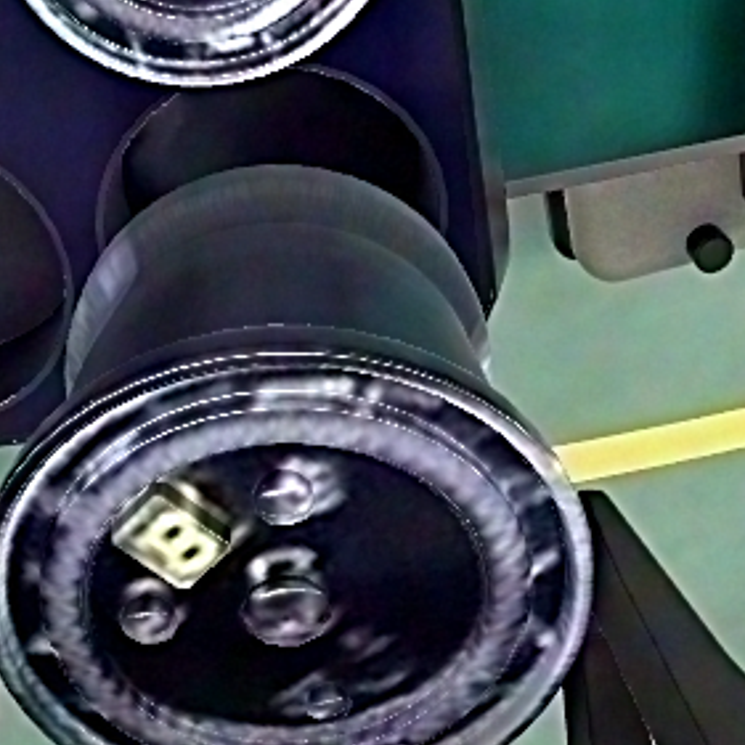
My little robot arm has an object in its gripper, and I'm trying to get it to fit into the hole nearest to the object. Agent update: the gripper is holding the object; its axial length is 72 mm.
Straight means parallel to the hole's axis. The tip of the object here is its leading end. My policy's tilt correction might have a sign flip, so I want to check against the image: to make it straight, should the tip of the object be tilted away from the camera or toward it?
The tip should be tilted toward the camera.
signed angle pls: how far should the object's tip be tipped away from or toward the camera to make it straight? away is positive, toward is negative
-6.3°
